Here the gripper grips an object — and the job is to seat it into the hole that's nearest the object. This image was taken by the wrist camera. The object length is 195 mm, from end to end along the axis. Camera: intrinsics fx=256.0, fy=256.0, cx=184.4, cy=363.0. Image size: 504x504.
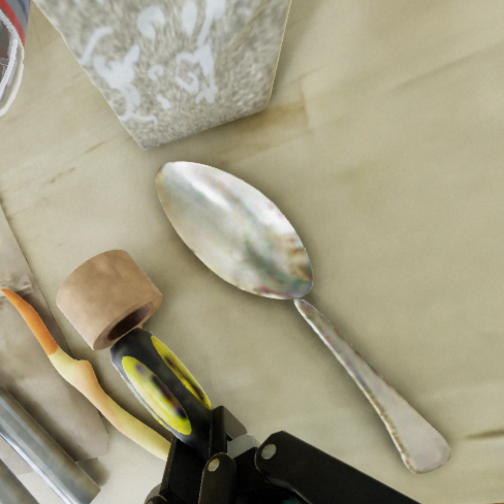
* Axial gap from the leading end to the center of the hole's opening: 2.7 mm
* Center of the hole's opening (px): (129, 323)
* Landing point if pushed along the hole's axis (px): (119, 333)
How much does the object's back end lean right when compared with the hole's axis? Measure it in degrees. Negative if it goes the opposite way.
1
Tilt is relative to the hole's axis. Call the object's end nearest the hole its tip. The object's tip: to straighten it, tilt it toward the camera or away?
Away, by 4°.
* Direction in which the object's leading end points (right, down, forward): [-0.64, -0.76, -0.08]
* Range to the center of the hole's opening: 12.6 cm
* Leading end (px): (123, 337)
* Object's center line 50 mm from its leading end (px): (188, 414)
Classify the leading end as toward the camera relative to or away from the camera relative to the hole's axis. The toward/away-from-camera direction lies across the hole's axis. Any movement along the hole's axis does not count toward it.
Away
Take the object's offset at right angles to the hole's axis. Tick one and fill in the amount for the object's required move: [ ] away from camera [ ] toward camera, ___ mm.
Toward camera, 3.1 mm
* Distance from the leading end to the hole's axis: 7.1 mm
